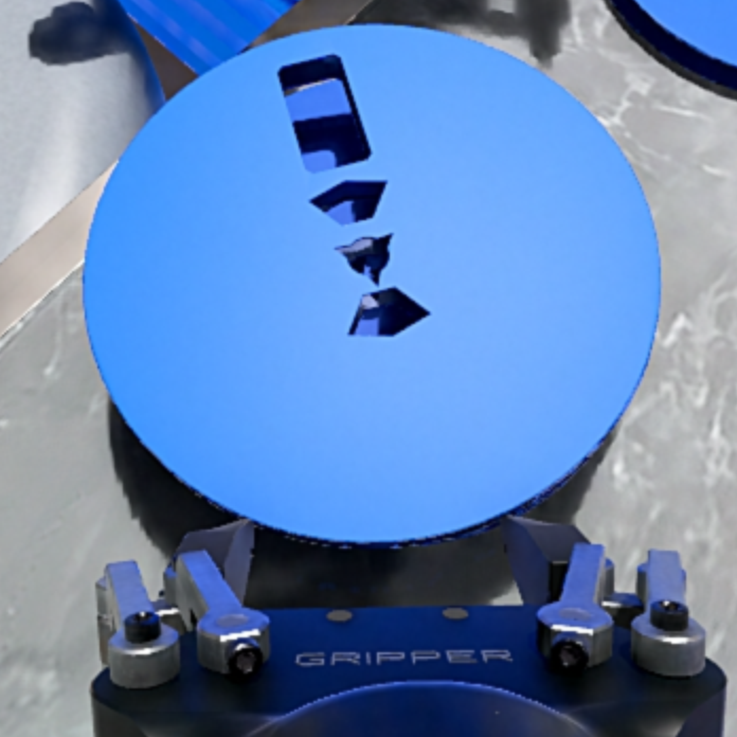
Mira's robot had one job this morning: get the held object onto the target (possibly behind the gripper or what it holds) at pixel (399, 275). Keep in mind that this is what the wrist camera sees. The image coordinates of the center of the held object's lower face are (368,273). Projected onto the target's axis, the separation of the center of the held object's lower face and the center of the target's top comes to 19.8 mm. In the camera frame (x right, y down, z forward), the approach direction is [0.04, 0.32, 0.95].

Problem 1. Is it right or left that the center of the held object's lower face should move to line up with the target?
Right
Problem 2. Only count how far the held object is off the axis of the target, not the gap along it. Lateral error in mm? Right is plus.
-10.5 mm
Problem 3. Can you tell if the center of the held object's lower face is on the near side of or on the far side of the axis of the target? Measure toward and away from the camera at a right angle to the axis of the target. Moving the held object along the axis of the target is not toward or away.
Near side
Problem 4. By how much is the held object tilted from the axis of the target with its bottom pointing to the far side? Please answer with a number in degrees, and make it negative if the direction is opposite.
1
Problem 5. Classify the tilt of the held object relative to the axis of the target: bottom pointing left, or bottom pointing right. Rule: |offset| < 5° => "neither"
neither
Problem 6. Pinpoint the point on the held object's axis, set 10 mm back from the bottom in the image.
(368,258)
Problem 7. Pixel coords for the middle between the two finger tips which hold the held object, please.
(375,521)
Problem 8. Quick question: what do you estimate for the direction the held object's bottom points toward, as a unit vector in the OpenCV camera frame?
[0.04, 0.29, 0.95]
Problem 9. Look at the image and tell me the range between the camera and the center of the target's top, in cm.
28.4 cm
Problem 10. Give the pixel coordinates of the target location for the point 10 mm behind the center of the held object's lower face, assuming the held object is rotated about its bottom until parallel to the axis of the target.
(368,257)
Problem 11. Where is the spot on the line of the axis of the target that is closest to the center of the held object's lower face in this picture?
(401,245)
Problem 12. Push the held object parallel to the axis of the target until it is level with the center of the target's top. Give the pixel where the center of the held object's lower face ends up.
(368,302)
